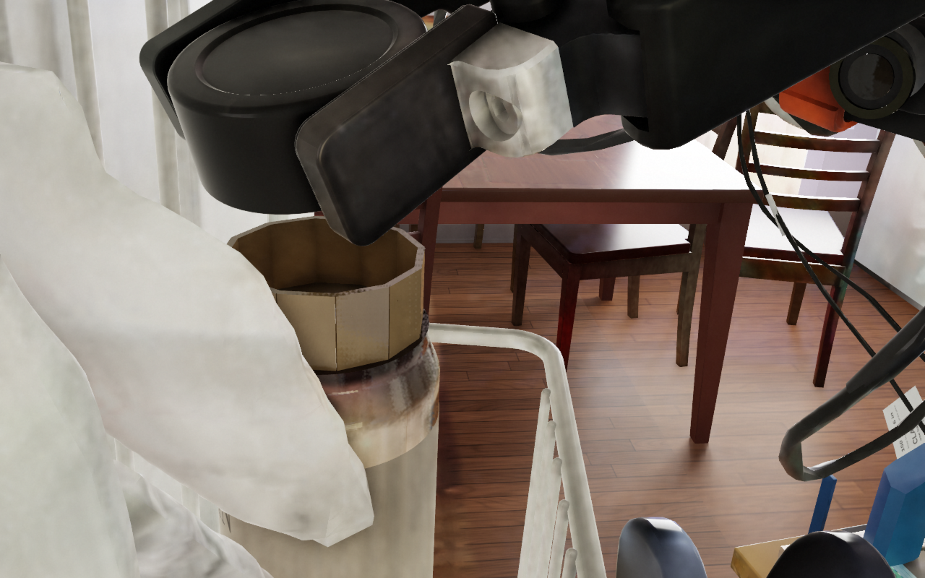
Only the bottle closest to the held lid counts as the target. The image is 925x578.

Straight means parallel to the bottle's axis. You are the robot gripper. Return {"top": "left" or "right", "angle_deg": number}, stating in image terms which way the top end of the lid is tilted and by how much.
{"top": "left", "angle_deg": 11.9}
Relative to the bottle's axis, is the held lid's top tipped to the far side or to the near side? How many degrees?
near side, 12.7 degrees
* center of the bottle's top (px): [324, 251]
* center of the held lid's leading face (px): [321, 144]
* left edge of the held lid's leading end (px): [198, 165]
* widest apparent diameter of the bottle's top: 206 px
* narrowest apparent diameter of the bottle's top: 78 px
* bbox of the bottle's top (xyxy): [219, 216, 425, 294]
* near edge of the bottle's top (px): [325, 295]
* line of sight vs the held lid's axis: 61.9 degrees
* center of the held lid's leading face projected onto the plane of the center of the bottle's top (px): [322, 250]
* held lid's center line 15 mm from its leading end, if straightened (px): [320, 59]
